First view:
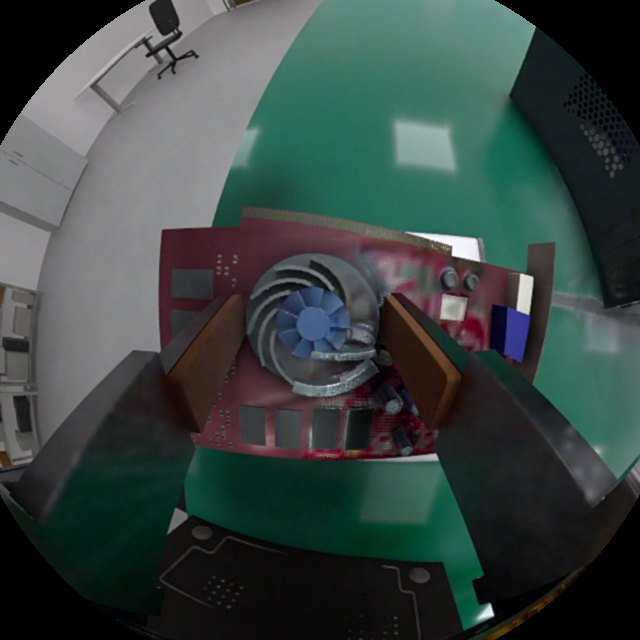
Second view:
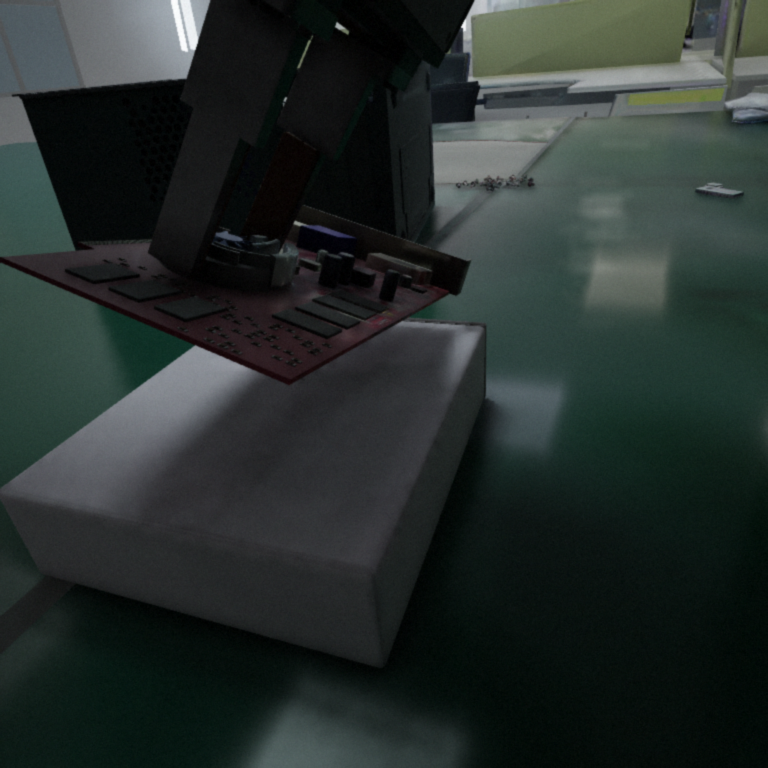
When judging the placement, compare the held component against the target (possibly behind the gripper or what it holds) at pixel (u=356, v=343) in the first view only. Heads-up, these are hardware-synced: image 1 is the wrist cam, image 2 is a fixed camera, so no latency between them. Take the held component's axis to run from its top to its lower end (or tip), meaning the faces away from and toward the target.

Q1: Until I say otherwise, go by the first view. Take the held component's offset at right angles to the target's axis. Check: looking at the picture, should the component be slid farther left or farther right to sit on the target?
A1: Farther left

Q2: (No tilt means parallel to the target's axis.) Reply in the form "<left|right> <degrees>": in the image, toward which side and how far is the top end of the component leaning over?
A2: right 12

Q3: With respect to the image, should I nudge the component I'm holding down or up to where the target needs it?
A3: up

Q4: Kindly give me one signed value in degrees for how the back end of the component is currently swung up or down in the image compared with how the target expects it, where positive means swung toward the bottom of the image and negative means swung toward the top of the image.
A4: +17°

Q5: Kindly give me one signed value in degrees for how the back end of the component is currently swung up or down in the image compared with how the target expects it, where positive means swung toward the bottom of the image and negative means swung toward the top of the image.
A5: +17°
